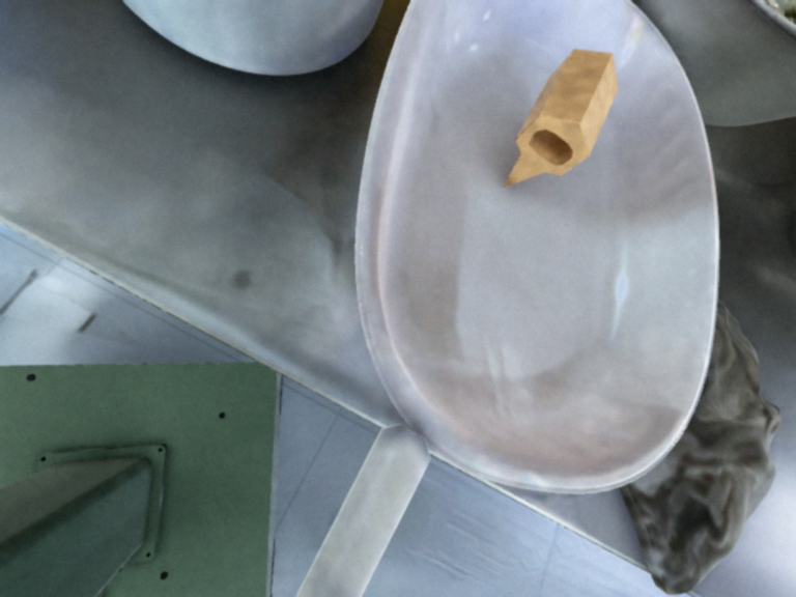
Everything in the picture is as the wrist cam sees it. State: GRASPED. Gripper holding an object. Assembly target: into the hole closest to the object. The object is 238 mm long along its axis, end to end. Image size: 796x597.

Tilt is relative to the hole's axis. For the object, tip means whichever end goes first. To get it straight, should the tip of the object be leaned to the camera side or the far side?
Lean it 2° to the far side.
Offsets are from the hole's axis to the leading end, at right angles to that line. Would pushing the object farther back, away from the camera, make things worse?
No
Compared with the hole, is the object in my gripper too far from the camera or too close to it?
It's too close to the camera.
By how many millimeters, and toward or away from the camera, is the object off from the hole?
8 mm toward the camera.
